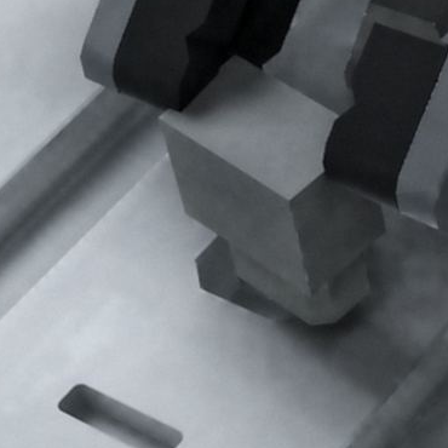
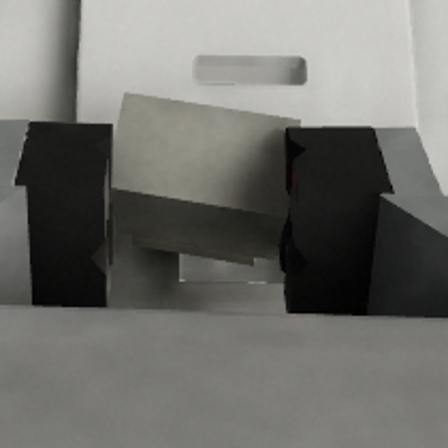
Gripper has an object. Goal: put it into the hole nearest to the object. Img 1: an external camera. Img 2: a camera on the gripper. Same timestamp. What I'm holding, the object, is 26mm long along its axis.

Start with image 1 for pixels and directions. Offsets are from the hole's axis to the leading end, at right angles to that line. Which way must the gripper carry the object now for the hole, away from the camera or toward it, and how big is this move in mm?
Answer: Away from the camera, 5.9 mm.
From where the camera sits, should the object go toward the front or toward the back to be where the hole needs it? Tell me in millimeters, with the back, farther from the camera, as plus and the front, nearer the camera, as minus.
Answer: +5.9 mm
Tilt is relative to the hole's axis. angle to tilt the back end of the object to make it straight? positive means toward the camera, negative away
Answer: -3°
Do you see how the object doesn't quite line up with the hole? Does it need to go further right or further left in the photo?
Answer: It needs to go further left.
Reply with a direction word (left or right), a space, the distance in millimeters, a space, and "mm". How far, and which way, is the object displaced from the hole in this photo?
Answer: right 4.1 mm
